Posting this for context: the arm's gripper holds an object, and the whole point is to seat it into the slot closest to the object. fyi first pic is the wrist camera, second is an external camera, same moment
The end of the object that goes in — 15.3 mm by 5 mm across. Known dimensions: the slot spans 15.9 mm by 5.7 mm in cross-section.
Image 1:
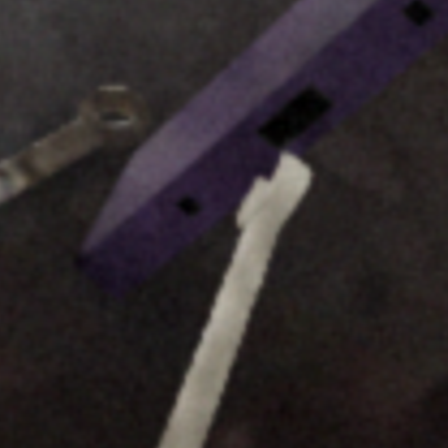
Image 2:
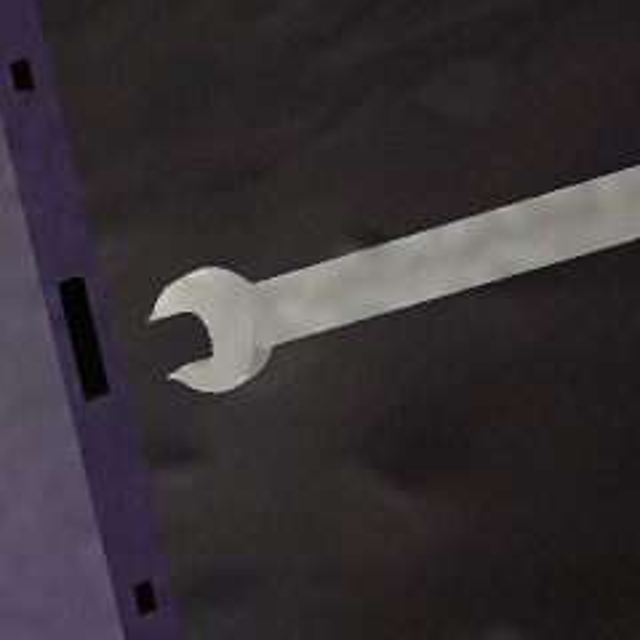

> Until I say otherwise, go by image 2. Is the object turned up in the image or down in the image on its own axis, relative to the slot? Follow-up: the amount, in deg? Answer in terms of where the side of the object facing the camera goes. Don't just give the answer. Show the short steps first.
Across its leading end, its midline runs from (152, 309) to (179, 378)
Matched to the slot, that would run from (154, 308) to (178, 378)
So it's rolled about 4° down in the image
Answer: 4 deg down

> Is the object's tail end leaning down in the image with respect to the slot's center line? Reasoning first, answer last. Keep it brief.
Leading end at (166, 343)
50 mm back along its center line: (485, 248)
If it were straight, that would be at (502, 297)
The difference has a component of 51.4 px up in the image
At about 8.36 px/mm, that's 51.4 / 8.36 = 6.1 mm
Its tail end leans asin(6.1 / 50) = 7° that way, so its leading end points down in the image
Answer: no

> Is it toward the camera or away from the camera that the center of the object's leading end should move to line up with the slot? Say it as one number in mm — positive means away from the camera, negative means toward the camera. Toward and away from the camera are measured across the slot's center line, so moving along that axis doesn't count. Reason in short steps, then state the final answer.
Image 2: leading end at (166, 343), slot at (84, 338)
Image 1: leading end at (282, 171), slot at (294, 118)
Let g be the gap along the axis, d the offset away from image 2's camera, and s the offset downward in image 2
s ≈ 2.1 mm
In image 2 it looks 10.3 mm out along the axis: 0.8 g + 0.6 d = 10.3
In image 1 it looks 1.8 mm across the axis (right is positive): 0.87 d - 0.49 s = 1.8
Solving: g = 10.4 mm, d = 3.3 mm
Answer: -3.3

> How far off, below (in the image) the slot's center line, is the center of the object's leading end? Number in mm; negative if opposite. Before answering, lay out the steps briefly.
Leading end at (166, 343), slot at (84, 338)
Gap along the axis ≈ 10.4 mm
Pushed straight in, it lands at (101, 352)
Its miss has a component of 16.5 px down in the image
Scale that way ≈ 7.77 px/mm
Offset = 16.5 / 7.77 = 2.1 mm
Answer: 2.1

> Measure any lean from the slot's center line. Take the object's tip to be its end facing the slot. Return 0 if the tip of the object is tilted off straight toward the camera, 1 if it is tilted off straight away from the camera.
1

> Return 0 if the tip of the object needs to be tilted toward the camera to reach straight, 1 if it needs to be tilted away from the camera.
0
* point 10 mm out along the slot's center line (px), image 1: (279, 153)
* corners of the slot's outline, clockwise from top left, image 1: (256, 130), (309, 86), (333, 105), (280, 149)
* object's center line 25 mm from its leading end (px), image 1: (251, 258)
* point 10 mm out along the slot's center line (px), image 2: (146, 329)
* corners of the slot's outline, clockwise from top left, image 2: (57, 283), (82, 273), (110, 393), (85, 403)
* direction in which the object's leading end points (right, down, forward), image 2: [-0.73, 0.25, 0.64]
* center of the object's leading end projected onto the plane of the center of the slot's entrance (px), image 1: (298, 135)

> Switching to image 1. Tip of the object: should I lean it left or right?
Right.

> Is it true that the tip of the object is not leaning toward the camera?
Yes

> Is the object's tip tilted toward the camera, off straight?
No.
